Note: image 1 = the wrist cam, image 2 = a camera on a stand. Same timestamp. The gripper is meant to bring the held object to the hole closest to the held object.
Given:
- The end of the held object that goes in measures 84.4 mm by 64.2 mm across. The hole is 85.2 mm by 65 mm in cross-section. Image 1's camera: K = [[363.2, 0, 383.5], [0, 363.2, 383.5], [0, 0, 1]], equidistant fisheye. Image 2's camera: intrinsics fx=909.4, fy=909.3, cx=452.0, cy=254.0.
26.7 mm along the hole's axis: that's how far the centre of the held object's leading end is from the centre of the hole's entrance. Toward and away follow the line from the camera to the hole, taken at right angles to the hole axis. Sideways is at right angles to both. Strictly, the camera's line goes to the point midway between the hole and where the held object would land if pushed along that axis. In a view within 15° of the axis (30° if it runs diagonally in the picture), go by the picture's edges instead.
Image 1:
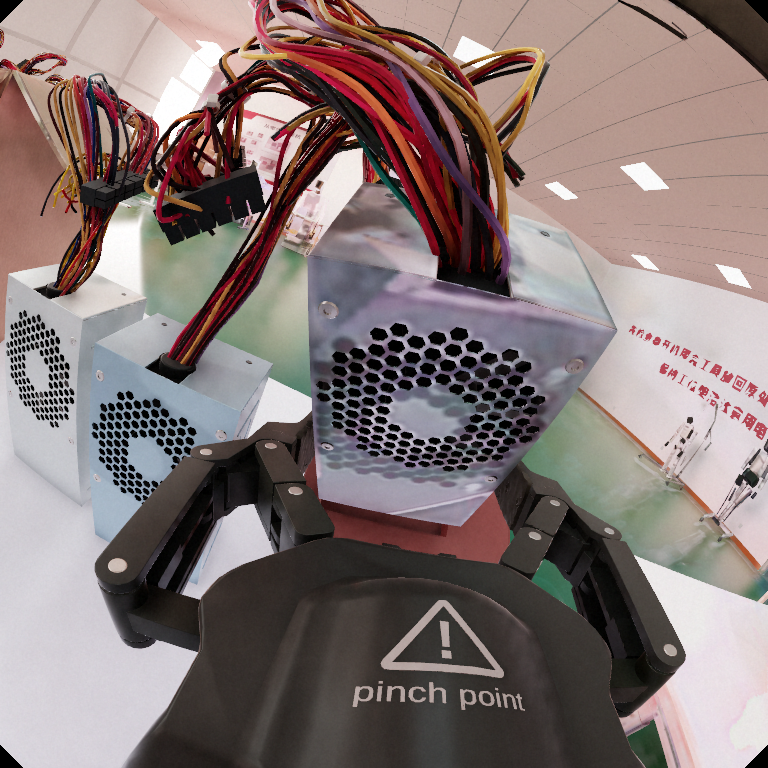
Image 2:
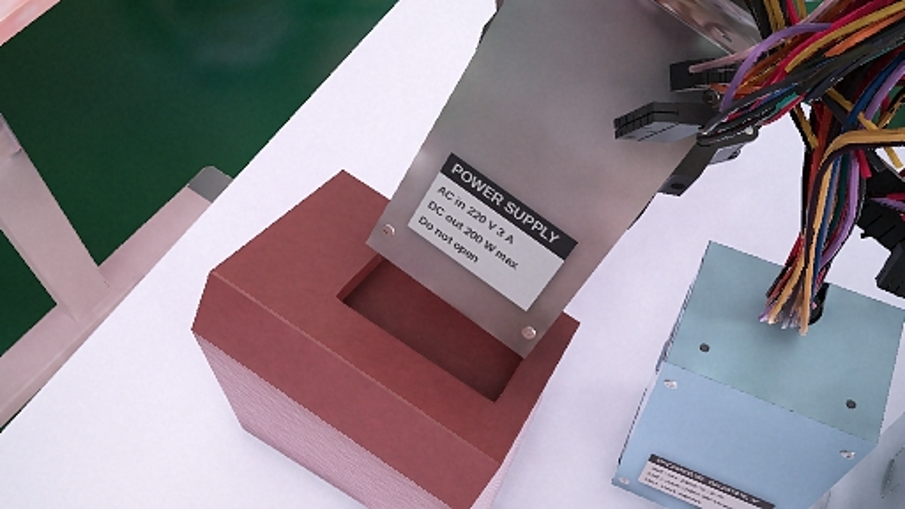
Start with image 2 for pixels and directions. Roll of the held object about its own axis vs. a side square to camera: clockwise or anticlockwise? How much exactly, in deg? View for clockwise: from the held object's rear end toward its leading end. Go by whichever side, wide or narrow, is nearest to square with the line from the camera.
3° clockwise

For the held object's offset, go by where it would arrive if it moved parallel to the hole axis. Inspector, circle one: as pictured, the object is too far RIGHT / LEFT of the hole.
Right

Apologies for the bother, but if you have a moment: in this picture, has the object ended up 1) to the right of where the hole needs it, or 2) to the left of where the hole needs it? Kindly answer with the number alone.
1

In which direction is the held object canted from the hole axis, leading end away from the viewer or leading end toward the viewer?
toward

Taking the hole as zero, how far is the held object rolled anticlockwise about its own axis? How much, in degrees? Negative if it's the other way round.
0

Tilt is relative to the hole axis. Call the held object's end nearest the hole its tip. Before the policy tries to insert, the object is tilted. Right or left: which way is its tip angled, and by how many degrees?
Left, 4 degrees

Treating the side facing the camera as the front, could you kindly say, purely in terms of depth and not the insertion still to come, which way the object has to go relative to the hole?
Toward the front

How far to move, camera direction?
4.3 mm toward the camera.

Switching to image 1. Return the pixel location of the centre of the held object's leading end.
[398, 466]

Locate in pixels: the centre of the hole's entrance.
[391, 480]

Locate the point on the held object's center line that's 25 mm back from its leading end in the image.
[405, 445]

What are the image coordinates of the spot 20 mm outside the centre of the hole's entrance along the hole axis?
[398, 466]

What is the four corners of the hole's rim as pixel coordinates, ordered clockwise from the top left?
[341, 427], [453, 455], [447, 537], [317, 507]

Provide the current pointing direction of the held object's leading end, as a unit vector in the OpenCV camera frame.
[-0.12, 0.64, 0.76]

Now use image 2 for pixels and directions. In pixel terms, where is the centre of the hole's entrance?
[444, 312]

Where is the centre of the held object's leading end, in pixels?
[471, 268]

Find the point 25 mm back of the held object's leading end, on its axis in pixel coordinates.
[498, 228]

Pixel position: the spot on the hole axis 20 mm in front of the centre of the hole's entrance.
[460, 282]

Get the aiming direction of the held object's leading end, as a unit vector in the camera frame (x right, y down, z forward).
[-0.46, 0.70, 0.55]

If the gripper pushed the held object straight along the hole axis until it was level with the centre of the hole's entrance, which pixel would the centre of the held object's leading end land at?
[448, 308]

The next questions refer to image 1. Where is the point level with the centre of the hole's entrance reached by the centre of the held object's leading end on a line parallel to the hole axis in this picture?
[389, 485]
